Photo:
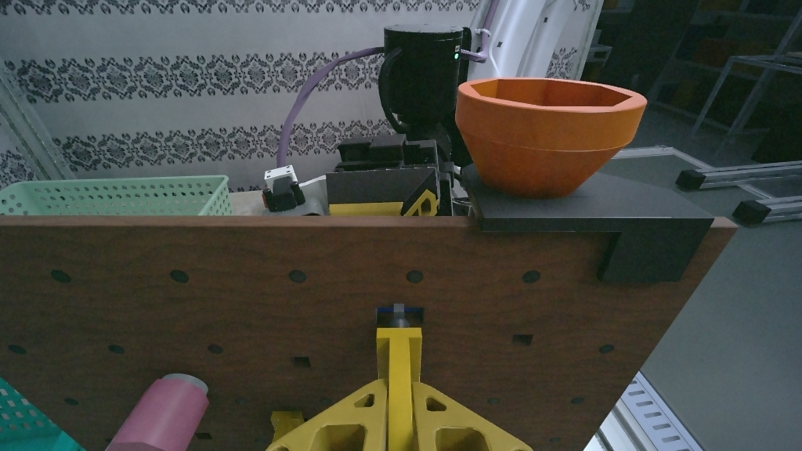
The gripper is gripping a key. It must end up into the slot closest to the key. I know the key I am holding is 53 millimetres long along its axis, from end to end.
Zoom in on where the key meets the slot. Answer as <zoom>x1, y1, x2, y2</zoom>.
<zoom>290, 211, 530, 451</zoom>
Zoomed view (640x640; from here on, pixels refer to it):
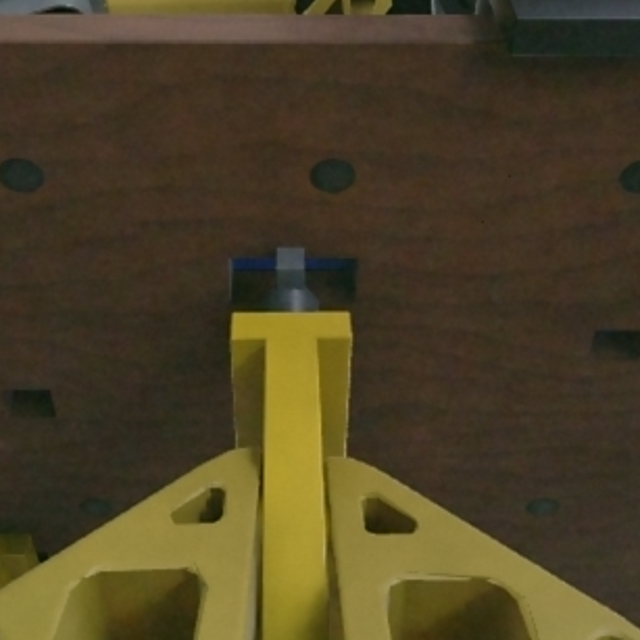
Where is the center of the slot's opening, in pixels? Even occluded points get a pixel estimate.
(293, 280)
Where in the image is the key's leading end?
(289, 287)
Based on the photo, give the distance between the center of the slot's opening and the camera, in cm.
13.0 cm
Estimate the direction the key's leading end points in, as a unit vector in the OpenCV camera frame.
[-0.02, -0.52, 0.85]
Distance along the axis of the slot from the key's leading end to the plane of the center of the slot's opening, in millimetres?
1 mm
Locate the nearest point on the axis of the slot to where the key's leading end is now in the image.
(293, 287)
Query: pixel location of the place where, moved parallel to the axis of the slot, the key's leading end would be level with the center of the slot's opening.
(289, 281)
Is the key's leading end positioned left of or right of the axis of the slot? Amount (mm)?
0 mm
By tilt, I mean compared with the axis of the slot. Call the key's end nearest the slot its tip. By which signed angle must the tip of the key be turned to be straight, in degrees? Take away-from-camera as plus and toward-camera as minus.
-2.7°
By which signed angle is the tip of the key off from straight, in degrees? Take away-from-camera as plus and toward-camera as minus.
+2.7°
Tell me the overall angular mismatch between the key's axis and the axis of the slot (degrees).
2.8°
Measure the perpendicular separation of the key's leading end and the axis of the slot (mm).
1 mm
